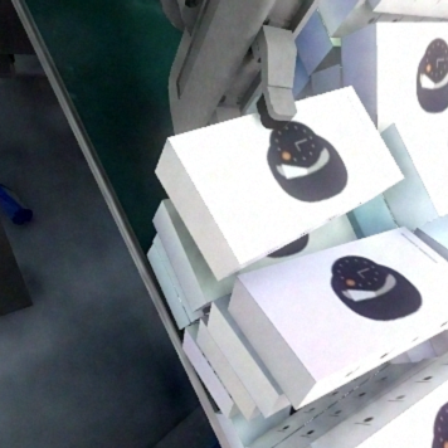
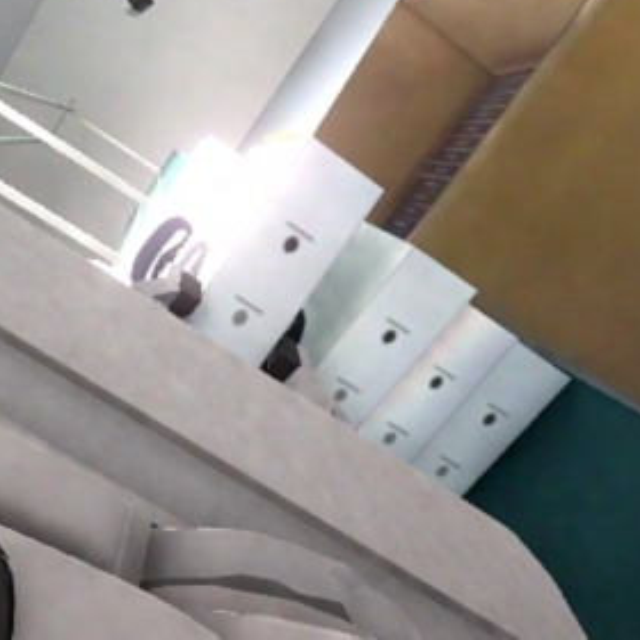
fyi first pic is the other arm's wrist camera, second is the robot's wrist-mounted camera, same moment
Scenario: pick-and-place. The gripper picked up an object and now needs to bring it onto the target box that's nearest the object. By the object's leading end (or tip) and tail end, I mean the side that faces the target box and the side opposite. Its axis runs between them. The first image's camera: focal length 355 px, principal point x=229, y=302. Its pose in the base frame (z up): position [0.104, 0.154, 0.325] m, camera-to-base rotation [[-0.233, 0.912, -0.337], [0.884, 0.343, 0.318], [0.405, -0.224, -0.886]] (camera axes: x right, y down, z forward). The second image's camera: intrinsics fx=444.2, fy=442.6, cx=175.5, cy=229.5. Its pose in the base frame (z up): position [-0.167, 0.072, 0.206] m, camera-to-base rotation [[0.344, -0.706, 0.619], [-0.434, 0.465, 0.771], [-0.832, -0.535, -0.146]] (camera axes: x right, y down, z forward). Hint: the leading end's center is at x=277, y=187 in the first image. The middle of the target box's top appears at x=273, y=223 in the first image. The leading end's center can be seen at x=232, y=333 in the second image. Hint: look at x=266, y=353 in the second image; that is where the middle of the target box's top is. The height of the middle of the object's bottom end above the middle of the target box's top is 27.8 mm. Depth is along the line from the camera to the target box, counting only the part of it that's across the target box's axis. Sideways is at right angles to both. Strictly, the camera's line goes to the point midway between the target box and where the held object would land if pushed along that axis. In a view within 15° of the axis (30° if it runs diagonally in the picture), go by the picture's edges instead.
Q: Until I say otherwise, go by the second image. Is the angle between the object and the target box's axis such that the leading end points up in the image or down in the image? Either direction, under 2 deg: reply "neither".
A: neither
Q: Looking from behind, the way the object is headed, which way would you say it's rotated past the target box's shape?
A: Counterclockwise.
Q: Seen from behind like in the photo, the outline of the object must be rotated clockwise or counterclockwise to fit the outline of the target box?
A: clockwise
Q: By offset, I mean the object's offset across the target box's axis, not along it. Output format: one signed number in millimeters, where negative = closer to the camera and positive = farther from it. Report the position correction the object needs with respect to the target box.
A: 18.0
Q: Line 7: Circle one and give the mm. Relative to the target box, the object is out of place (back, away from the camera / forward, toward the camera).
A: Forward, toward the camera, 18.0 mm
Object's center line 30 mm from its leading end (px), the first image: x=301, y=164
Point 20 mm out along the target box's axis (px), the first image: x=286, y=212
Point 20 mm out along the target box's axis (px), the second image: x=233, y=333
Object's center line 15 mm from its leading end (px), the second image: x=205, y=316
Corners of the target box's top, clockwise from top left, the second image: x=336, y=207, x=414, y=244, x=179, y=534, x=175, y=419
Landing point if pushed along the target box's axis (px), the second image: x=281, y=363
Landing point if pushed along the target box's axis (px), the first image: x=259, y=205
